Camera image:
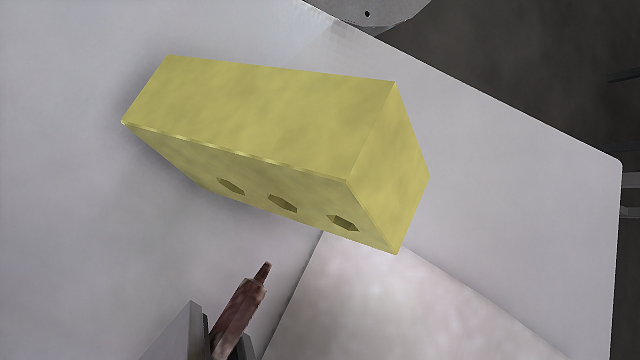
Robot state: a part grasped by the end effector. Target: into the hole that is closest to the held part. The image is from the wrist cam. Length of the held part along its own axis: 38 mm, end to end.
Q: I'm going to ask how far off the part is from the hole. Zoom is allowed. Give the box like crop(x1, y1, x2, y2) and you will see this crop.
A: crop(130, 110, 380, 360)
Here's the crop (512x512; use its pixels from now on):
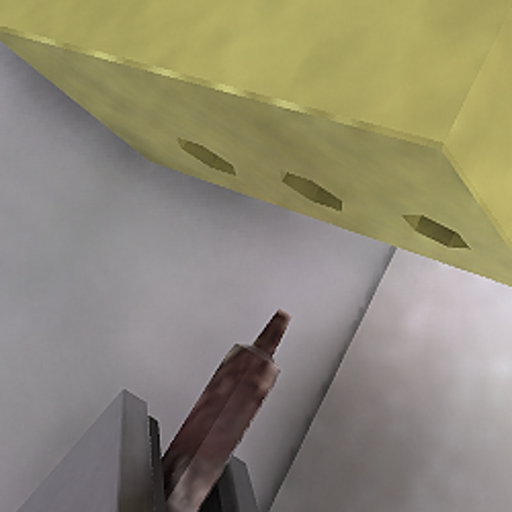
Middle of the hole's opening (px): [311, 191]
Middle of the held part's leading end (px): [285, 313]
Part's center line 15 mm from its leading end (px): [225, 411]
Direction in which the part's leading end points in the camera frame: [0.49, -0.80, 0.35]
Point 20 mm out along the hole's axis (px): [243, 317]
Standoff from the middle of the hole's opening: 17 mm
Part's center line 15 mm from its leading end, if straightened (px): [232, 415]
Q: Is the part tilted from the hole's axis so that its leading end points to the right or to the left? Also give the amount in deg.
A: 4° right
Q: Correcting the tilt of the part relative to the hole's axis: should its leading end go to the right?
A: No
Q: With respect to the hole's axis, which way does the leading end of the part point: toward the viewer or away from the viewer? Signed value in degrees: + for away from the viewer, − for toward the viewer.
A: 2
